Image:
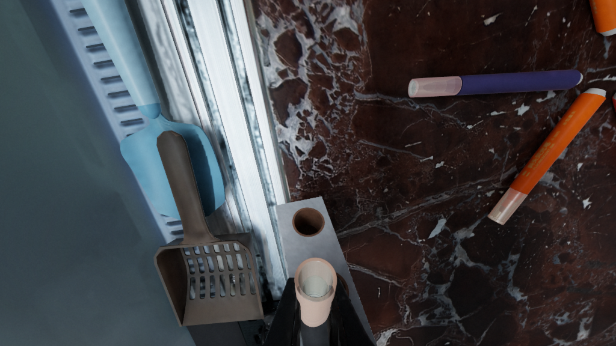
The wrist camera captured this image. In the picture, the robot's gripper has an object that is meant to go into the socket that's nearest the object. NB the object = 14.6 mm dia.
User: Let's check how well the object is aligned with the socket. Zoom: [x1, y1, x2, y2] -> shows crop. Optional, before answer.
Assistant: [250, 216, 380, 346]
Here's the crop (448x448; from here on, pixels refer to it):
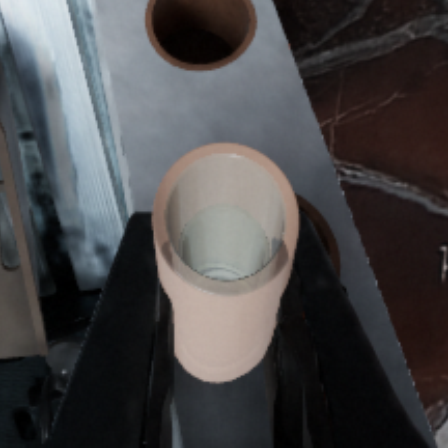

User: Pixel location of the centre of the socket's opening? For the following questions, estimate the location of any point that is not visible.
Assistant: [270, 257]

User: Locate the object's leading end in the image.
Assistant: [220, 317]

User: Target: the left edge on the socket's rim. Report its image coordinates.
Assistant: [209, 256]

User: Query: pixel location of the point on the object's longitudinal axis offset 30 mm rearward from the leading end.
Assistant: [224, 234]

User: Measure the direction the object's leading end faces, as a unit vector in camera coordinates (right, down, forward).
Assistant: [0.01, 0.72, 0.69]

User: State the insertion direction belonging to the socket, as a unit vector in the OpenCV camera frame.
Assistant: [-0.05, 0.65, 0.76]

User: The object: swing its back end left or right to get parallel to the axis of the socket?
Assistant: right

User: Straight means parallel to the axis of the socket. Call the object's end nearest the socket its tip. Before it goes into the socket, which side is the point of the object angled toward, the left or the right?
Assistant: It's angled toward the right.

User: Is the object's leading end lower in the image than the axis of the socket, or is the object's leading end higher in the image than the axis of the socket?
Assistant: lower

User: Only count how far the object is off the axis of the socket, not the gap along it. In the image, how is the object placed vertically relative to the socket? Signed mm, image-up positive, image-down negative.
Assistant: -9 mm

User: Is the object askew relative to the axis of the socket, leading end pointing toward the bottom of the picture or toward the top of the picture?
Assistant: down

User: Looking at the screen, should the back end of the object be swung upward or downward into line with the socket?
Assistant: downward
